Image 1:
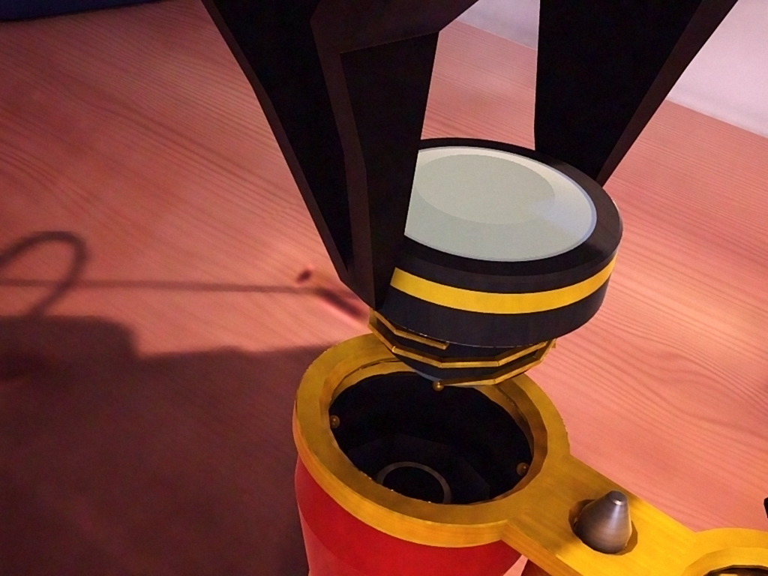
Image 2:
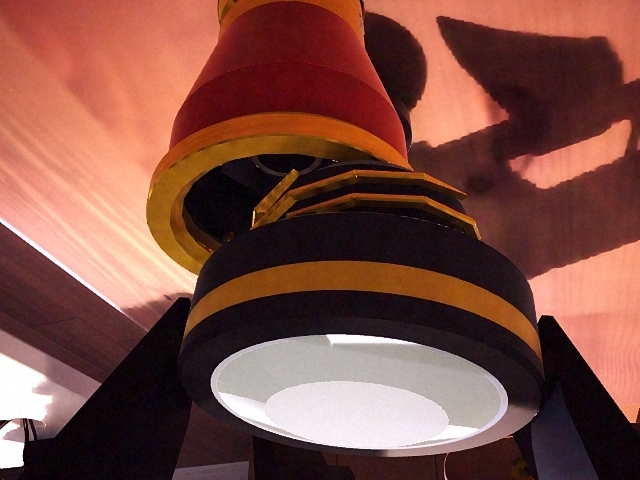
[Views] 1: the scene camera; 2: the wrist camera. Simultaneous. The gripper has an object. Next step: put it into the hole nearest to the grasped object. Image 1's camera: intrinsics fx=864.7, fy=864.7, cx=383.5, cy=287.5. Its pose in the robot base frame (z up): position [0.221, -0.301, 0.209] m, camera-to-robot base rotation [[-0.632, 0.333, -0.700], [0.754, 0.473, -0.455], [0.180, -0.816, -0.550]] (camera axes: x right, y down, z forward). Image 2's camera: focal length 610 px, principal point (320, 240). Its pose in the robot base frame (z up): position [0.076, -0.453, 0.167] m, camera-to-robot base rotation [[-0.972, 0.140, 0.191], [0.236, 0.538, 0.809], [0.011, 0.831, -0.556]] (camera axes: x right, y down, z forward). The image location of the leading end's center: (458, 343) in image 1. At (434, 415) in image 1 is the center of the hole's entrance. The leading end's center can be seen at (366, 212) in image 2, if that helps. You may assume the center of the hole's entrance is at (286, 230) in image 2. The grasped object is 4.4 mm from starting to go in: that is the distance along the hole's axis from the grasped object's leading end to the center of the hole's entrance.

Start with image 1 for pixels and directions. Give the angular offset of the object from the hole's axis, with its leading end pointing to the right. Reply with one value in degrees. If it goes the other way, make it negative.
5.2
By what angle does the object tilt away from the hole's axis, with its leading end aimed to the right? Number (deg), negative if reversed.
5.2
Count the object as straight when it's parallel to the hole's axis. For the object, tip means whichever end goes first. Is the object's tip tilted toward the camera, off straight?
No.
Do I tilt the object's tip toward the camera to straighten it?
Yes.
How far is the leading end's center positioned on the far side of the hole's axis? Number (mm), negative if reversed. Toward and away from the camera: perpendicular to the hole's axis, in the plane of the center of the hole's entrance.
19
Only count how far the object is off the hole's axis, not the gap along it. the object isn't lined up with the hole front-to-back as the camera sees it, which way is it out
back, away from the camera
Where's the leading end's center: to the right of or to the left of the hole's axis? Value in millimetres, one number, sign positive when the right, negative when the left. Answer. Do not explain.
1
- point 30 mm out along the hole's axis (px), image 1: (471, 289)
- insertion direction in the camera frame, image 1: [-0.18, 0.82, 0.55]
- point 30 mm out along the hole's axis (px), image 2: (282, 375)
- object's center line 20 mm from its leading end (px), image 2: (361, 311)
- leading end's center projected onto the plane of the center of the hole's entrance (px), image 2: (365, 193)
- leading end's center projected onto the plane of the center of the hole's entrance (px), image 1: (453, 360)
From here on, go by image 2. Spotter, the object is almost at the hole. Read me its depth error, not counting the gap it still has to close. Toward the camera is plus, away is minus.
+11 mm
